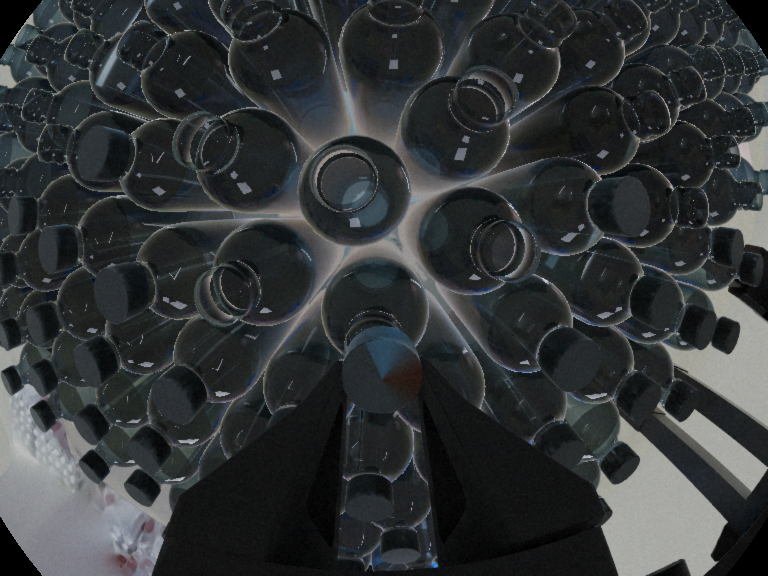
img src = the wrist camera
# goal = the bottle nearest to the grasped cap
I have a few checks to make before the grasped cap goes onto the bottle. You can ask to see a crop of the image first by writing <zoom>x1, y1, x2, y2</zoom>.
<zoom>320, 280, 470, 430</zoom>
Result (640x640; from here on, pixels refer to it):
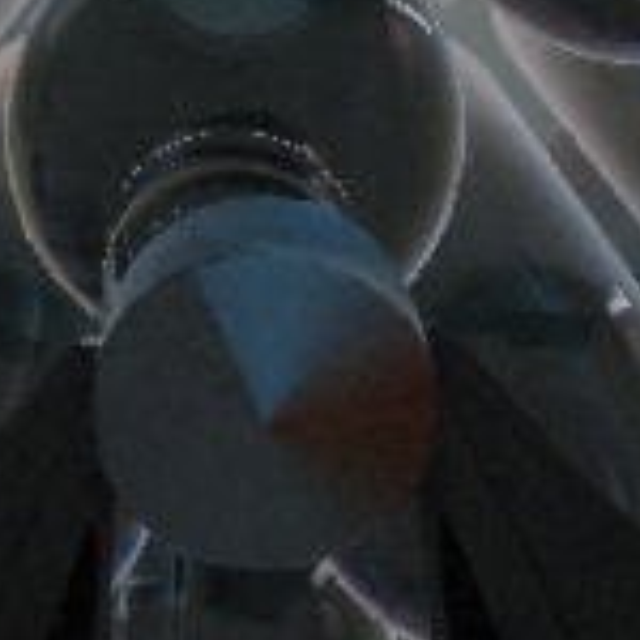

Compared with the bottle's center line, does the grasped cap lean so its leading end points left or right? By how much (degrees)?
Right, 0.4°

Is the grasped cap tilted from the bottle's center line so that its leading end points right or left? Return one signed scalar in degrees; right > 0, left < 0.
0.4

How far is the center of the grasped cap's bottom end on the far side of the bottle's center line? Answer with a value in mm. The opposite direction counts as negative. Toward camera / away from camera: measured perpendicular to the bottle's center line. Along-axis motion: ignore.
0.4

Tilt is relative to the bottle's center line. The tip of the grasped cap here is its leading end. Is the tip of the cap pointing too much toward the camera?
No

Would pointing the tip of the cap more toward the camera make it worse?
No

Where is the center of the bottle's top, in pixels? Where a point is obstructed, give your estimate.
[231, 321]

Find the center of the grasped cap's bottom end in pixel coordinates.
[262, 344]

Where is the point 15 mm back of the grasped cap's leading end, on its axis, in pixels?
[264, 412]

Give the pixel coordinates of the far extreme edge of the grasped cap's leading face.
[263, 481]

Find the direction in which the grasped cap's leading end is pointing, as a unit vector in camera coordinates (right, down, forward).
[-0.02, -0.14, 0.99]

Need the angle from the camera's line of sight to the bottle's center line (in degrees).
25.7°

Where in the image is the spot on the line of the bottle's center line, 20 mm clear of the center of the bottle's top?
[229, 429]

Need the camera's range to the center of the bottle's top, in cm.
12.3 cm

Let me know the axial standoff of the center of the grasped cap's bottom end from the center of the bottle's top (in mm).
4.0 mm

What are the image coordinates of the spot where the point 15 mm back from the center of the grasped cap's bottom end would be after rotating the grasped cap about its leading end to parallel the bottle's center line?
[265, 427]

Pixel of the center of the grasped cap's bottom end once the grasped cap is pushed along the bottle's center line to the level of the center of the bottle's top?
[262, 325]
